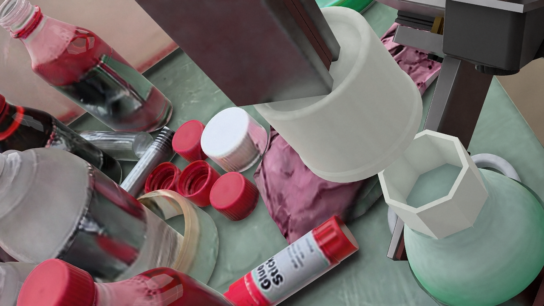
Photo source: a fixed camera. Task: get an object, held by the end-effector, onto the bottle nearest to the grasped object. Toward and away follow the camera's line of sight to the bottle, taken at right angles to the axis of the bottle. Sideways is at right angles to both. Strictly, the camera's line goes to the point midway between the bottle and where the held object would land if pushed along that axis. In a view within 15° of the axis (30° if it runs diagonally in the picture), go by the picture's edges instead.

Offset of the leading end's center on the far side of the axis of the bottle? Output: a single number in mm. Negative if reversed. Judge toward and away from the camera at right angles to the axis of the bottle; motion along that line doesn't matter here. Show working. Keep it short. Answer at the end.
Leading end at [361, 127], bottle at [421, 170]
Gap along the axis ≈ 31.8 mm
Pushed straight on, it lands at [413, 189]
Its miss has a component of 10.4 px closer to the camera
Scale that way ≈ 3.04 px/mm
Offset = 10.4 / 3.04 = 3.4 mm
So: -3.4
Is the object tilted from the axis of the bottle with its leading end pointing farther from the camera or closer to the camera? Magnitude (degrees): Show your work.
If it were straight, the object would be seen about 43° from end-on
It's seen about 44° from end-on
Its tail end leans 44 - 43 = 1° farther from the camera, so its leading end points closer to the camera
So: closer, 1°
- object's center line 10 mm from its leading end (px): [341, 103]
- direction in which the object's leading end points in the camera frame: [0.54, 0.51, 0.67]
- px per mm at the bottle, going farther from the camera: 3.0
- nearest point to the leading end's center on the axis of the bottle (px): [371, 105]
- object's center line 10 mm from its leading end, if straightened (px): [342, 103]
